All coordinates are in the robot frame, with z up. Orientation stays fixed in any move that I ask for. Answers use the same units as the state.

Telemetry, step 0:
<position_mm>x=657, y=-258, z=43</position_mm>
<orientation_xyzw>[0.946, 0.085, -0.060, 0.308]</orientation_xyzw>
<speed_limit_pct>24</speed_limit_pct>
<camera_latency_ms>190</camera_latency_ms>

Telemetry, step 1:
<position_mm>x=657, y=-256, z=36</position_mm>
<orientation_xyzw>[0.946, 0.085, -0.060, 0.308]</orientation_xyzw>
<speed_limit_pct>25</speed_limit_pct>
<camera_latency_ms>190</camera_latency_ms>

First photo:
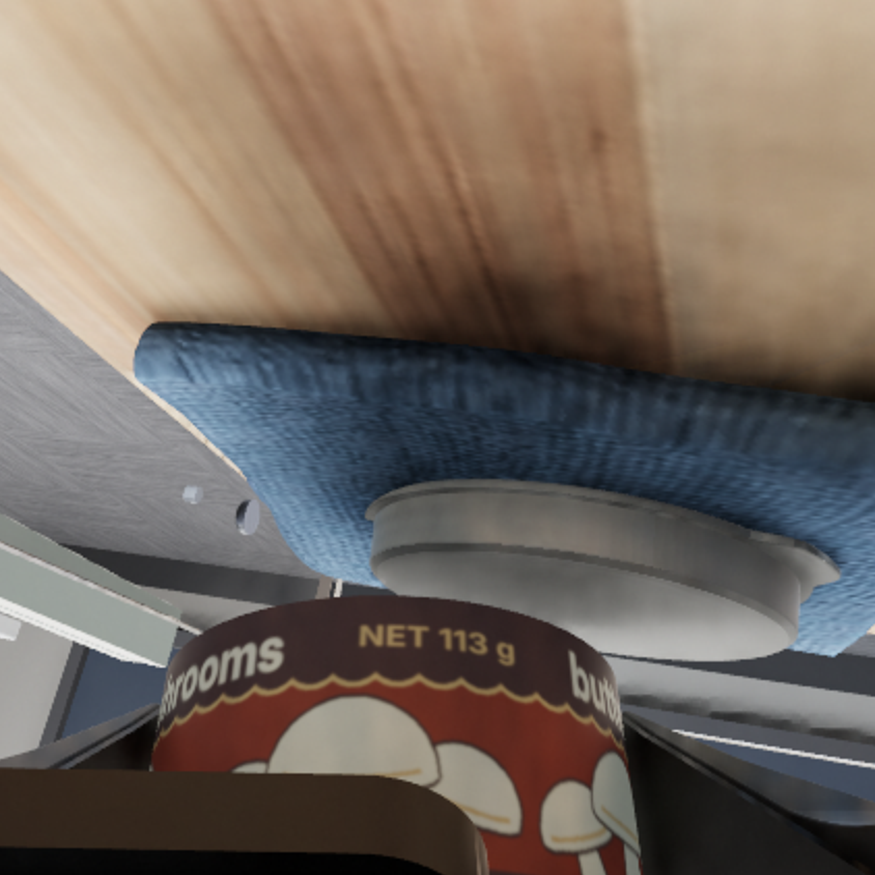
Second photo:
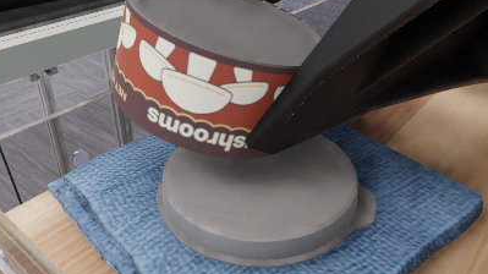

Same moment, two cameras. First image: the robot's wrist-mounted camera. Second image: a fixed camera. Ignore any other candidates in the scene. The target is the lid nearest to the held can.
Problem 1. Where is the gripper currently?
x=657, y=-256, z=36
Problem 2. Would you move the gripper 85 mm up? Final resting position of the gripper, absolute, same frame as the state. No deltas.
x=657, y=-256, z=121
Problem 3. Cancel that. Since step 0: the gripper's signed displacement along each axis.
x=0, y=2, z=-7
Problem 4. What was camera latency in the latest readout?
190 ms
